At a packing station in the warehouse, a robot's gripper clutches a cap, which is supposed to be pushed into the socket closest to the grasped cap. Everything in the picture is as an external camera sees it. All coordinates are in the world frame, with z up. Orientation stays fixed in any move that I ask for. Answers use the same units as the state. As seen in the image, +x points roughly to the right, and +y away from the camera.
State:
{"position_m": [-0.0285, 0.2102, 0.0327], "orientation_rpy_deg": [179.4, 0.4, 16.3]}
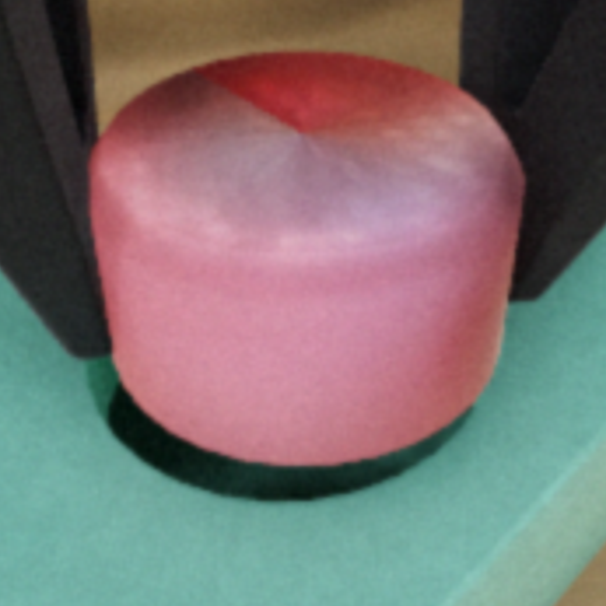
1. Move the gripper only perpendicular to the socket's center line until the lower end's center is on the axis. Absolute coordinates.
[-0.0301, 0.2096, 0.0327]
